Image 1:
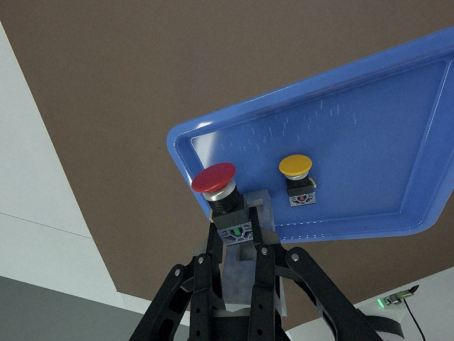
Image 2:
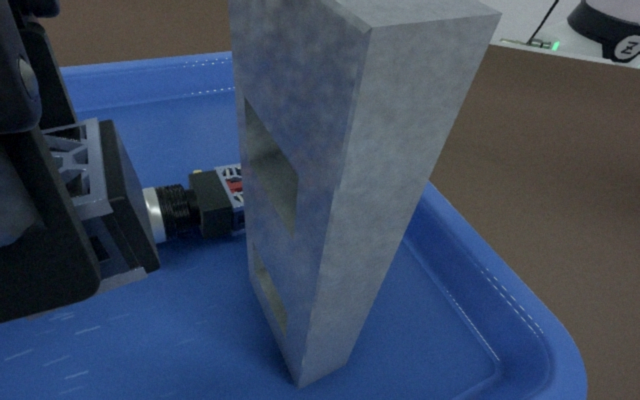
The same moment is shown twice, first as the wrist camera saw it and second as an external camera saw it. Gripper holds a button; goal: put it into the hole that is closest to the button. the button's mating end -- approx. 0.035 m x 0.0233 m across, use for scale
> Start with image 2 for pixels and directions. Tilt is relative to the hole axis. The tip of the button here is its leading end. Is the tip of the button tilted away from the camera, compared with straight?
No
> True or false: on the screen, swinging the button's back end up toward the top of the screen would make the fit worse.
False
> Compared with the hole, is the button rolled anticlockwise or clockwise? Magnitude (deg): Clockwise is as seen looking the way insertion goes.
Anticlockwise, 8 degrees
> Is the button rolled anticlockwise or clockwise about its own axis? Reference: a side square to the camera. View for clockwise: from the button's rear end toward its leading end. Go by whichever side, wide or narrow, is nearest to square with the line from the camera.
Clockwise
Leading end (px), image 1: (242, 234)
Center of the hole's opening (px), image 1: (250, 249)
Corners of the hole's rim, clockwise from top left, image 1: (237, 241), (265, 238), (267, 259), (235, 261)
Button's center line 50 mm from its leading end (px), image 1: (224, 198)
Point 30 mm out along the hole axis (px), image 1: (242, 233)
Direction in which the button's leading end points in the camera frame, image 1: [0.37, 0.83, 0.42]
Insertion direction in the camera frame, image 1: [0.38, 0.80, 0.46]
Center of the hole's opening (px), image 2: (268, 167)
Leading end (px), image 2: (135, 189)
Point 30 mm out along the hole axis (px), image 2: (153, 196)
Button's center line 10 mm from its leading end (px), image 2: (89, 202)
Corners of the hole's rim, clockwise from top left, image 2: (244, 95), (298, 176), (293, 240), (247, 160)
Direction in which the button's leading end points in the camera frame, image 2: [0.88, -0.32, 0.35]
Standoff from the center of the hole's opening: 33.1 mm
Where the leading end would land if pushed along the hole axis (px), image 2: (266, 157)
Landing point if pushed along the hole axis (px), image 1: (251, 251)
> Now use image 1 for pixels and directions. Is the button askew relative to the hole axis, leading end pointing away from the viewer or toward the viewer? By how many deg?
Toward, 3 degrees
